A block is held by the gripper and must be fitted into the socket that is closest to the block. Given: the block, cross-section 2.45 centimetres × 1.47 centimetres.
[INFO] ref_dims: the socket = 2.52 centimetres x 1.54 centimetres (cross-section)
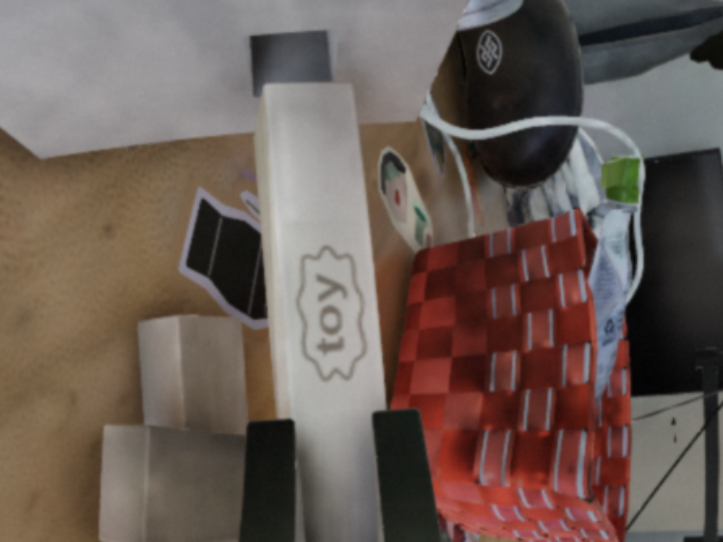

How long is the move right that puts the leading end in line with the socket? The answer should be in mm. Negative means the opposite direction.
-1

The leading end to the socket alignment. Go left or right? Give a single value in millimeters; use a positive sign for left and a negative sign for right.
1

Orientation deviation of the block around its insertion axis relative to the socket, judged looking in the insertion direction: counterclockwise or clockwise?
clockwise

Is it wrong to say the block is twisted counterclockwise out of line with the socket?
Yes

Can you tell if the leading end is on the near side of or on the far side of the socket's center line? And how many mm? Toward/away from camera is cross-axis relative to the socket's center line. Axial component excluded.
far side, 3 mm

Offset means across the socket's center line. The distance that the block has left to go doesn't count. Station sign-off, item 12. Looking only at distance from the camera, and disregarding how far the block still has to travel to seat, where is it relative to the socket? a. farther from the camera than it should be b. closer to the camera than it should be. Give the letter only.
a

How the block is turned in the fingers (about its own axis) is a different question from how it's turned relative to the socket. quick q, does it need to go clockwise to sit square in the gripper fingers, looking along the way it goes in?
no

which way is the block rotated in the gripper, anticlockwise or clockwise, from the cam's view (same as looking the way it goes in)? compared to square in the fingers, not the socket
clockwise

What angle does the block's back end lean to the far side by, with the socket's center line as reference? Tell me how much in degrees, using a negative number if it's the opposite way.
0

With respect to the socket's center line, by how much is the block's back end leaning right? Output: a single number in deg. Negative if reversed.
0

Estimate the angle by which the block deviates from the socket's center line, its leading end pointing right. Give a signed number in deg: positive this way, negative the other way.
0

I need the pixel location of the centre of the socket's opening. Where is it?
(292, 66)

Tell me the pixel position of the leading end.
(299, 109)

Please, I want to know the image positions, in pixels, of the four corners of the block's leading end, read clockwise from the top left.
(263, 81), (354, 80), (327, 132), (253, 135)

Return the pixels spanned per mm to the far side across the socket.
2.4

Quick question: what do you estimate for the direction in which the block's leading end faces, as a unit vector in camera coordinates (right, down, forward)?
[-0.09, -1.00, 0.03]

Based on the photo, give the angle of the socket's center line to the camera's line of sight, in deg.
64 degrees

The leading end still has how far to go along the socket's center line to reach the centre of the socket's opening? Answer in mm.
7 mm

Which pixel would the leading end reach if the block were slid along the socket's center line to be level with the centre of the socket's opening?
(295, 73)

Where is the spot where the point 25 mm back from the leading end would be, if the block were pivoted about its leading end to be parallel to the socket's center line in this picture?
(310, 246)

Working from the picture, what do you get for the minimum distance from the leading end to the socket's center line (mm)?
3 mm
